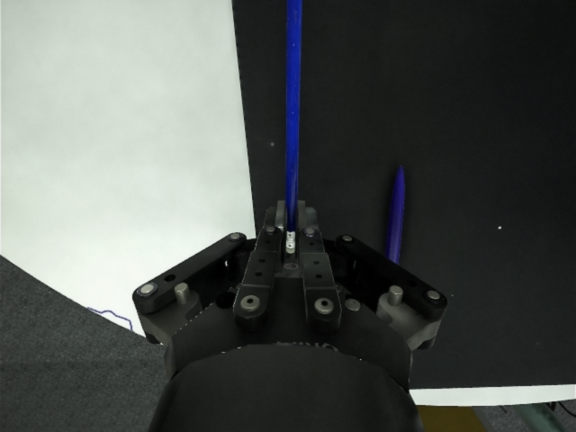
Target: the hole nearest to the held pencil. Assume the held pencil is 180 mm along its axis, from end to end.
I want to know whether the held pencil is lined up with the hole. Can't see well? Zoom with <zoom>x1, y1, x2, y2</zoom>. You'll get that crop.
<zoom>240, 200, 340, 300</zoom>
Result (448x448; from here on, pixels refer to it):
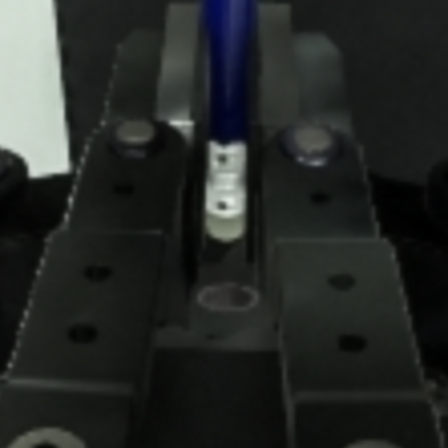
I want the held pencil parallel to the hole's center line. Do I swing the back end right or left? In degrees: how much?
left, 1°
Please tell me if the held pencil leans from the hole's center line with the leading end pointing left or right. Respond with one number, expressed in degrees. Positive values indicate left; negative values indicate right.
1
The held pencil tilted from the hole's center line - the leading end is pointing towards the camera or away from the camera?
away
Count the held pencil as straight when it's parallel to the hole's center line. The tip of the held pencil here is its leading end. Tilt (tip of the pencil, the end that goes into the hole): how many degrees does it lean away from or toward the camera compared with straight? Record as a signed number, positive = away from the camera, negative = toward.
8°
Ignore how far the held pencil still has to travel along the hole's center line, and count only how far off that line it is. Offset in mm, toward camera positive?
3.3 mm
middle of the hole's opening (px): [227, 297]
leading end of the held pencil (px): [225, 237]
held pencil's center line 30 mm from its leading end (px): [228, 55]
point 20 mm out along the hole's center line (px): [227, 177]
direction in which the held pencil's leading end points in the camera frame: [-0.01, 0.91, 0.41]
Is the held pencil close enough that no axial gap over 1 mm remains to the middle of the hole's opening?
no
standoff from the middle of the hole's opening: 11.6 mm
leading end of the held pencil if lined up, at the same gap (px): [227, 228]
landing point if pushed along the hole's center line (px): [226, 306]
